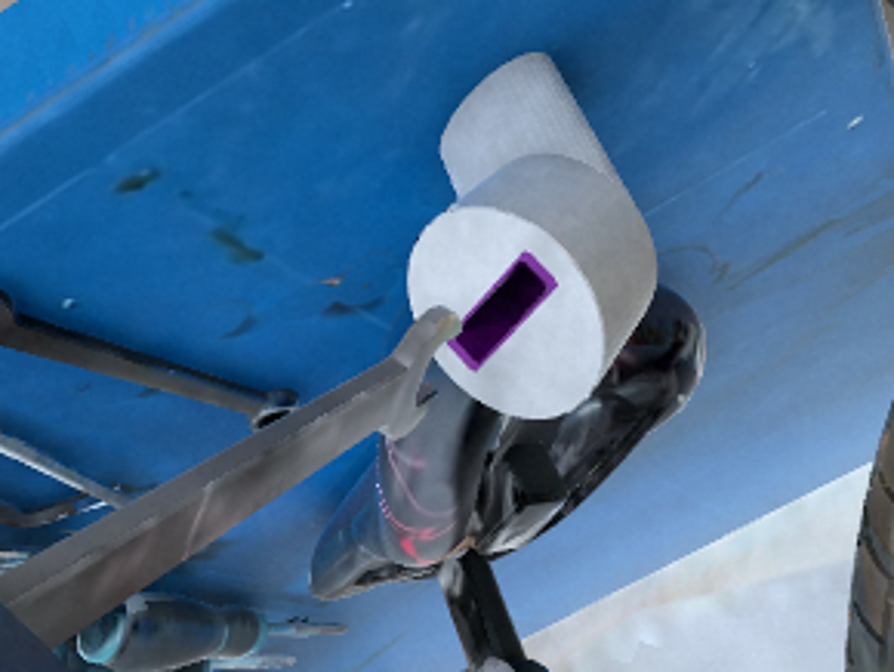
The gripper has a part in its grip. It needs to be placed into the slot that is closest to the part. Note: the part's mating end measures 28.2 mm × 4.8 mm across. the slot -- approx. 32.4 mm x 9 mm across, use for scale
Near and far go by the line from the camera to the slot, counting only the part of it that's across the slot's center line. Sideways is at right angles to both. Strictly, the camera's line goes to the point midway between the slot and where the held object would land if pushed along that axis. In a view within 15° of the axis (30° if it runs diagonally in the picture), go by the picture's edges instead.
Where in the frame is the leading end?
(442, 356)
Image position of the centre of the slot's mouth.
(499, 313)
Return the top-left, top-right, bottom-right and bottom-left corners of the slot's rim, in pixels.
(521, 258), (550, 288), (477, 365), (451, 336)
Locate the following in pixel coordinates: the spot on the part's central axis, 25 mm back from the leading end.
(390, 388)
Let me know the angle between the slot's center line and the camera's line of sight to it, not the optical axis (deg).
40
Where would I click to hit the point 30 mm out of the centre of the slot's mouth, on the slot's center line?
(435, 381)
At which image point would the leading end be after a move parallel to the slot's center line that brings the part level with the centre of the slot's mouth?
(478, 318)
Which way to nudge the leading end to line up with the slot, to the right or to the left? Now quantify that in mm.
3 mm right
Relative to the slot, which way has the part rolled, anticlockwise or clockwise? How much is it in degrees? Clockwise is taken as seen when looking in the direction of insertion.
21 degrees anticlockwise
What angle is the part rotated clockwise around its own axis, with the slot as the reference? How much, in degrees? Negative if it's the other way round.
-21
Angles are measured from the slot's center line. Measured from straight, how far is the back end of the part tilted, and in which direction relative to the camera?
16°, toward the camera
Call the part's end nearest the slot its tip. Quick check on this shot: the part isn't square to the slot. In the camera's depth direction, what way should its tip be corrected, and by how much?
Toward the camera, 16°
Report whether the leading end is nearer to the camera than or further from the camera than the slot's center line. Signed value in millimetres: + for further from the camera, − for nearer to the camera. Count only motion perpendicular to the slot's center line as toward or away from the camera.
6
